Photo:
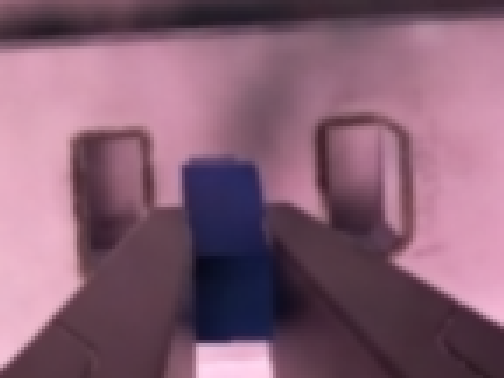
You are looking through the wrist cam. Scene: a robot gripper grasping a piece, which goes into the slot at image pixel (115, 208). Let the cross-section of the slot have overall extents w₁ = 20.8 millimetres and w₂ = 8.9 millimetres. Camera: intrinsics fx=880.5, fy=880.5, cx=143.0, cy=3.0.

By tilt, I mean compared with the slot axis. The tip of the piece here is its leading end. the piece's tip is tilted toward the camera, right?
no
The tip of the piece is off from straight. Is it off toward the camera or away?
away
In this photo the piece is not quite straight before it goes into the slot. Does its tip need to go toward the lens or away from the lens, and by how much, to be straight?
Toward the lens, 3°
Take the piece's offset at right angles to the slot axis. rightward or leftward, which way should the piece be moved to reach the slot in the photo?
leftward
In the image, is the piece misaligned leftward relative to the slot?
No
